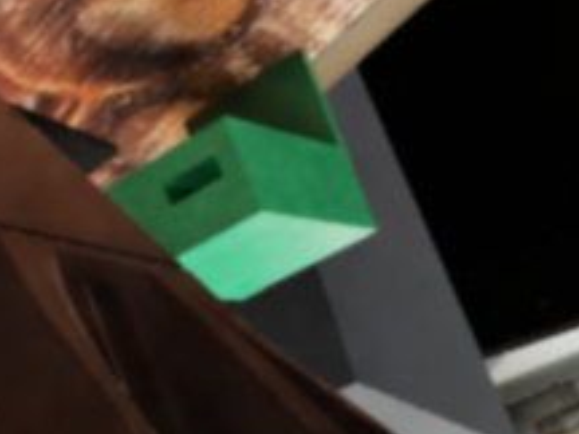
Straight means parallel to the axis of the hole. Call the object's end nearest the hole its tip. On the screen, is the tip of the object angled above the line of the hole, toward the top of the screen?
No
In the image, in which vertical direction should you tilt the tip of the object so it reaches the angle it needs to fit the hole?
Up
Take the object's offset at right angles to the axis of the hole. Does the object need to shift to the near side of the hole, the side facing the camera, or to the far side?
far
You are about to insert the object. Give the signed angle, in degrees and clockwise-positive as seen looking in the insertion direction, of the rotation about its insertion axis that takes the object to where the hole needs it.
+8°
